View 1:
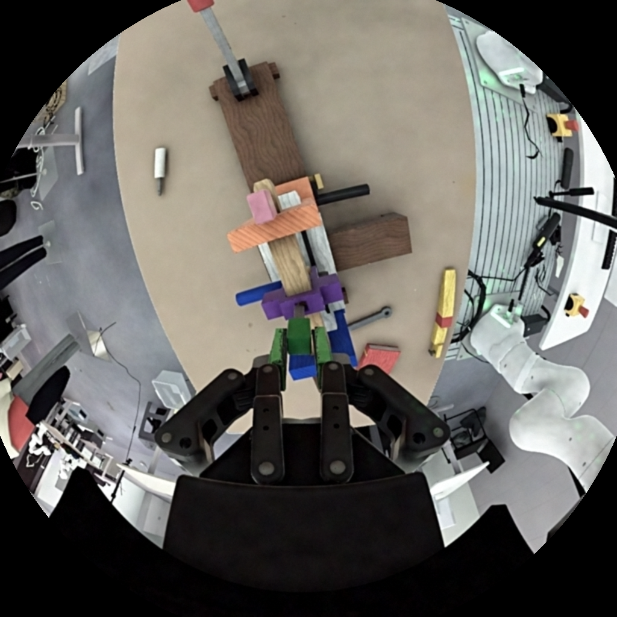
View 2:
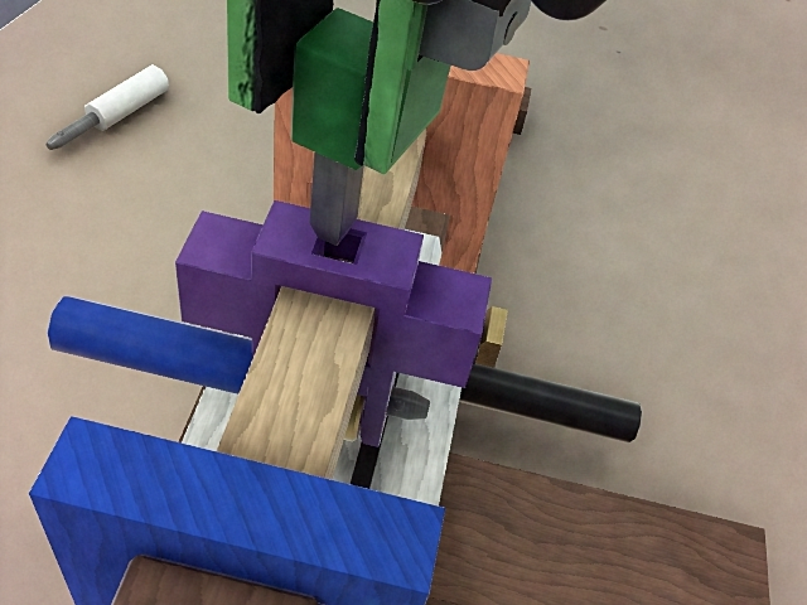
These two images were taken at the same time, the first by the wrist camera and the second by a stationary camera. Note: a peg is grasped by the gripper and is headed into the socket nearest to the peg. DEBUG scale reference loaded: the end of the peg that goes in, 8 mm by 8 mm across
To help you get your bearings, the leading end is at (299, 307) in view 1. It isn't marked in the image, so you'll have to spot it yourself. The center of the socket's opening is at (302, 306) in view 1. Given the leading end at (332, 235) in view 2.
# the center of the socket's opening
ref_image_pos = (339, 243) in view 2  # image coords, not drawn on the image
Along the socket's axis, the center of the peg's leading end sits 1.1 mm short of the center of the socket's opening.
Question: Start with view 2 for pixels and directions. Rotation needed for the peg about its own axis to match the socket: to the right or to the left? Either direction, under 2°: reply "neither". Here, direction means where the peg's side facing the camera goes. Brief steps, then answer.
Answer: Across its leading end, its midline runs from (320, 230) to (343, 240)
Matched to the socket, that would run from (319, 232) to (344, 238)
So it's rolled about 16° to the left
Answer: Right
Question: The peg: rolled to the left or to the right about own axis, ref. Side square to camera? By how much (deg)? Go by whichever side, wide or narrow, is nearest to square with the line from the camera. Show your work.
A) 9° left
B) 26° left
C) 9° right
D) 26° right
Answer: Across its leading end, its midline runs from (320, 230) to (343, 240)
Square to the camera, that would run from (319, 234) to (345, 236)
So it's rolled about 26° to the left
Answer: B
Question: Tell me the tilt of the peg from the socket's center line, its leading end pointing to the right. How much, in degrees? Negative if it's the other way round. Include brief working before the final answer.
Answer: Leading end at (332, 235)
50 mm back along its center line: (350, 45)
If it were straight, that would be at (348, 45)
The difference has a component of 2.1 px to the right
At about 5.5 px/mm, that's 2.1 / 5.5 = 0.4 mm
Its rear end leans asin(0.4 / 50) = 0° that way
Answer: 0
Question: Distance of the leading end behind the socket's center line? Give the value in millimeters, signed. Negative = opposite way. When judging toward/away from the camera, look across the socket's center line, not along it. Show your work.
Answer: View 2: leading end at (332, 235), socket at (339, 243)
View 1: leading end at (299, 307), socket at (302, 306)
Let g be the gap along the axis, d the offset away from view 2's camera, and s the offset to the right in view 2
s ≈ -1.8 mm
In view 2 it looks 1.5 mm out along the axis: 0.69 g + 0.72 d = 1.5
In view 1 it looks 0.5 mm out along the axis: 0.49 g - 0.77 d - 0.41 s = 0.5
Solving: g = 1.1 mm, d = 1.0 mm
Answer: 1.0
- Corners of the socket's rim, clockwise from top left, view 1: (295, 303), (305, 300), (309, 310), (298, 312)
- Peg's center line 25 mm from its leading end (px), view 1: (299, 324)
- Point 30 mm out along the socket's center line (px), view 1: (302, 327)
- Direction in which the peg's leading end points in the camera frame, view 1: [-0.03, -0.50, 0.87]
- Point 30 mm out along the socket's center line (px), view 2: (349, 139)
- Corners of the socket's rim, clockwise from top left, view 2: (324, 224), (364, 233), (354, 262), (314, 252)
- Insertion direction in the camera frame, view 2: [-0.12, 0.64, 0.76]
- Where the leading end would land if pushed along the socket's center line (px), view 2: (331, 239)
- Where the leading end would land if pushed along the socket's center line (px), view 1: (299, 306)
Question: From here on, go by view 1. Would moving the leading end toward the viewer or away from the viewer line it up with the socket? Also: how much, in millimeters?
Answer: 0.0 mm
